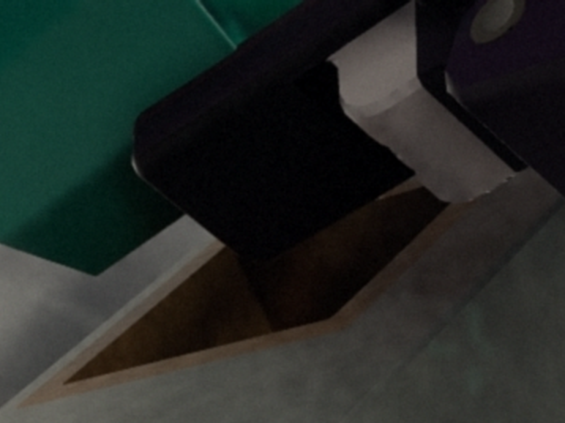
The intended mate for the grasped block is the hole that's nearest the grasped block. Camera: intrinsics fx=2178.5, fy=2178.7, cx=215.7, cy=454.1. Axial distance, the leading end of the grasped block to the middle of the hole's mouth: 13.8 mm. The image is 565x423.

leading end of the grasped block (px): (235,169)
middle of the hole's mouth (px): (273,277)
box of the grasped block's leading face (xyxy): [88, 50, 388, 285]
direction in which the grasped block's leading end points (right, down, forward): [0.62, 0.76, 0.20]
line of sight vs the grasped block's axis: 84°
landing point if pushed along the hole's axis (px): (286,273)
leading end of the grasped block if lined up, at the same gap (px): (223,173)
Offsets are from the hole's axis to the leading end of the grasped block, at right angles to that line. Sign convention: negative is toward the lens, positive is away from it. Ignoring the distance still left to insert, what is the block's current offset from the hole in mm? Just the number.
-1
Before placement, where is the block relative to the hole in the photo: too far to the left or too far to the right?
It's too far to the right.
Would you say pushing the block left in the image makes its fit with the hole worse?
No
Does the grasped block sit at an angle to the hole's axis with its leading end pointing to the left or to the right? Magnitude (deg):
right, 12°
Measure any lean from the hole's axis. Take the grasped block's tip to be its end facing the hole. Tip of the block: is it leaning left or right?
Right.
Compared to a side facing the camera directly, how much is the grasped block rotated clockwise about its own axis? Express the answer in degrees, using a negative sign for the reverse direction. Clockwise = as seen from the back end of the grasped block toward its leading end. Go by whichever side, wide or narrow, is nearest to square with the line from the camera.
31
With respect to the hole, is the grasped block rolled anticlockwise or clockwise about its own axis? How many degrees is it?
anticlockwise, 11°
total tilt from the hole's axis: 13°
